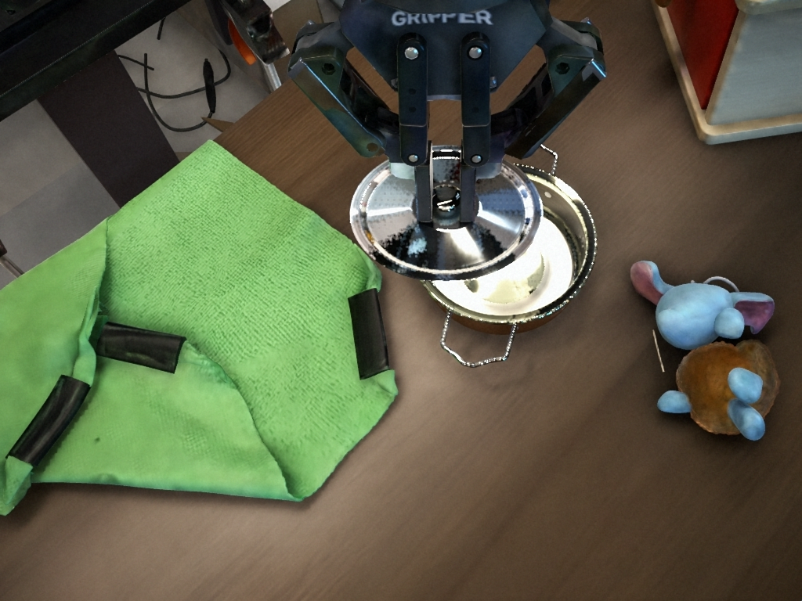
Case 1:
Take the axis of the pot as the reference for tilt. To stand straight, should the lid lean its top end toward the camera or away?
toward
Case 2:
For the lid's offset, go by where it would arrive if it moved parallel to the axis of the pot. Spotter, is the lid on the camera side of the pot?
No
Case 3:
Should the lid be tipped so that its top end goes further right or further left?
left
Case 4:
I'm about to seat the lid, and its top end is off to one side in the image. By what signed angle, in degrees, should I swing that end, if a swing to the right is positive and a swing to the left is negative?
-3°
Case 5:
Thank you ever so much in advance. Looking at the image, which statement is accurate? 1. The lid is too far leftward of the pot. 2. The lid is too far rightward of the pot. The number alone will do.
1
